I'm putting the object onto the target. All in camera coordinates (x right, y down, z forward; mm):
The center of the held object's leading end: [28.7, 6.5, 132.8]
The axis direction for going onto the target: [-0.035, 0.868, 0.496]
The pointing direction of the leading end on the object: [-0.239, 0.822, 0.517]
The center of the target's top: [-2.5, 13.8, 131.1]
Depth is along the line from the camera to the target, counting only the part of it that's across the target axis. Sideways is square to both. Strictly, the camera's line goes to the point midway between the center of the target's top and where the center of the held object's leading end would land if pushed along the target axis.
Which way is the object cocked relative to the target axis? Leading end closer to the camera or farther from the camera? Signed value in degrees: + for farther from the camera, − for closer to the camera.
1
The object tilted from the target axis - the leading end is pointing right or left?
Left
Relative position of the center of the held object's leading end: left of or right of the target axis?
Right
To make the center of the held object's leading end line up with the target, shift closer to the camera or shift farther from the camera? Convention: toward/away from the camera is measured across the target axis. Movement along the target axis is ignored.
Closer
